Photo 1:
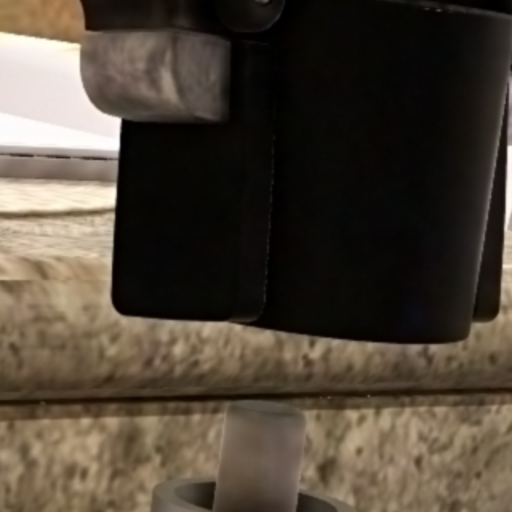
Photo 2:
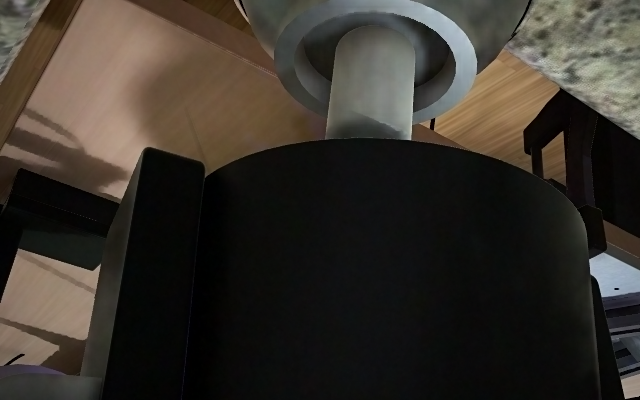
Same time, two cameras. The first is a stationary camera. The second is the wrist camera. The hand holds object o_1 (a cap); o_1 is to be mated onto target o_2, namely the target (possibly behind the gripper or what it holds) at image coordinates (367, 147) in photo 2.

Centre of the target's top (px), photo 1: (267, 406)
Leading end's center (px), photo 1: (292, 310)
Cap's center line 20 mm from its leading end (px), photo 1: (312, 173)
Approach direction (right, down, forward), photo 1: [-0.12, 0.98, 0.14]
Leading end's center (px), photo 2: (378, 245)
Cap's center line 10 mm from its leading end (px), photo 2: (374, 317)
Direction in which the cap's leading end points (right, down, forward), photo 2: [0.09, -0.87, 0.48]
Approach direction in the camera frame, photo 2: [0.10, -0.87, 0.49]
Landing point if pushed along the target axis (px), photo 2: (385, 155)
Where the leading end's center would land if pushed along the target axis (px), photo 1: (280, 405)

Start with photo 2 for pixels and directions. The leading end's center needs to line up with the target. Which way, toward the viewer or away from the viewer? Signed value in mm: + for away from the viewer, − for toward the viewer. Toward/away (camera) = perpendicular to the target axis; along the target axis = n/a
-1.5

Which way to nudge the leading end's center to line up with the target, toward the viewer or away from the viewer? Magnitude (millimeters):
Toward, 1.5 mm

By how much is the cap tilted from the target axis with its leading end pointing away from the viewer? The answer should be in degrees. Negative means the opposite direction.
-1

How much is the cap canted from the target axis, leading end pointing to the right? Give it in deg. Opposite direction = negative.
-1

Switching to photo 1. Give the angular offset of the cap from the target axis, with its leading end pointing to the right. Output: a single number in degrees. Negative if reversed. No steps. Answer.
-1

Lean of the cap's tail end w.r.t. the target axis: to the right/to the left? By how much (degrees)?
Right, 1 deg
